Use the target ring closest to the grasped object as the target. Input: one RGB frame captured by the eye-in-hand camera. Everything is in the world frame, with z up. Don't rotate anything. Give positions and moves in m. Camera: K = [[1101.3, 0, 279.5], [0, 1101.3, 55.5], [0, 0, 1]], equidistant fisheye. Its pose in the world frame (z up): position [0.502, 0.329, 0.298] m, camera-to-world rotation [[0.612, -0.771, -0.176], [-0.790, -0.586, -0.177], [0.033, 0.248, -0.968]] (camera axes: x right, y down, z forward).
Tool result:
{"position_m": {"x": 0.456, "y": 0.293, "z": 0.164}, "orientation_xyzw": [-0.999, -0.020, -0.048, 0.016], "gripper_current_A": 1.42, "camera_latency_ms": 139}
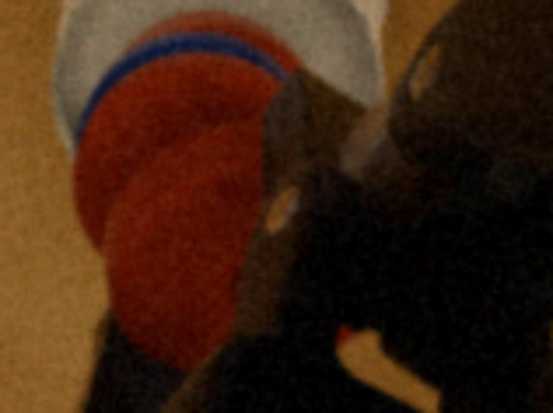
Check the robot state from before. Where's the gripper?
{"x": 0.456, "y": 0.293, "z": 0.164}

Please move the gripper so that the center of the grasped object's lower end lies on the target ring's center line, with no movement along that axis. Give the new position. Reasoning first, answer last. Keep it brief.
Now at {"x": 0.456, "y": 0.293, "z": 0.164}
Move by {"x": -0.004, "y": 0.005, "z": 0.000}
x: 0.456 - 0.004 = 0.452
y: 0.293 + 0.005 = 0.298
z: 0.164 + 0.000 = 0.164
So: {"x": 0.452, "y": 0.298, "z": 0.164}
